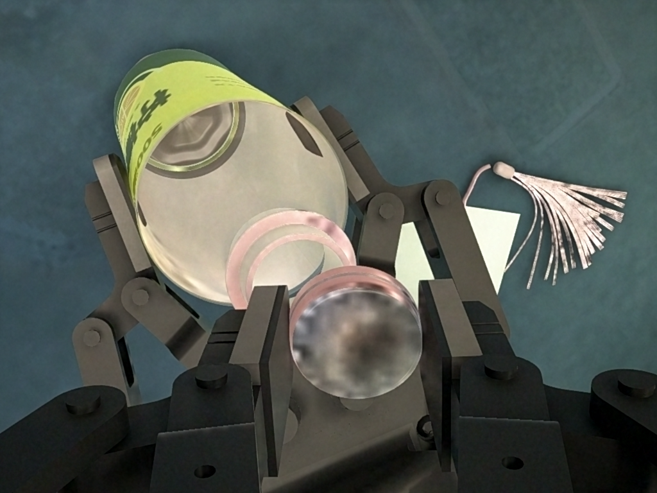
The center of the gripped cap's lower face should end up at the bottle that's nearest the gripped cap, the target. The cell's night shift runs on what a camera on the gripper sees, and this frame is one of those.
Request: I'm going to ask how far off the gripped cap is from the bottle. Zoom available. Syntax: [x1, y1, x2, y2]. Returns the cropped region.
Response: [210, 180, 480, 450]
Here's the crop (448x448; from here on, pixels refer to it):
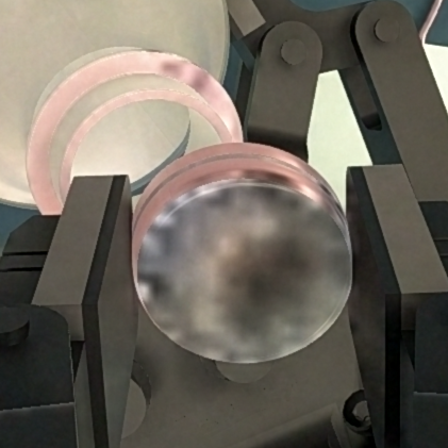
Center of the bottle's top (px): (150, 176)
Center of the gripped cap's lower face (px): (238, 240)
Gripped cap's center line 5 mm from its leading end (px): (239, 260)
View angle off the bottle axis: 24.7 degrees
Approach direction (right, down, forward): [-0.24, -0.31, 0.92]
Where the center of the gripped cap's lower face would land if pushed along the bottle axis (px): (214, 204)
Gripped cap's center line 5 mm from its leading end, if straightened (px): (249, 256)
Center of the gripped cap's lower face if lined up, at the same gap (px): (170, 210)
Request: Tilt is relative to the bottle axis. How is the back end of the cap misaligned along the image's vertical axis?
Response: Tilted down
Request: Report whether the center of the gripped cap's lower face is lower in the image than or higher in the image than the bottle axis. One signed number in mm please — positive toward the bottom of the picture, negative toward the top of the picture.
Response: 5
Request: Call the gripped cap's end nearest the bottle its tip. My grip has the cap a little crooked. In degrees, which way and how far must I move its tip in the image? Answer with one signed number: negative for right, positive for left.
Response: 15.2°
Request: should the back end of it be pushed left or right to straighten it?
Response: right
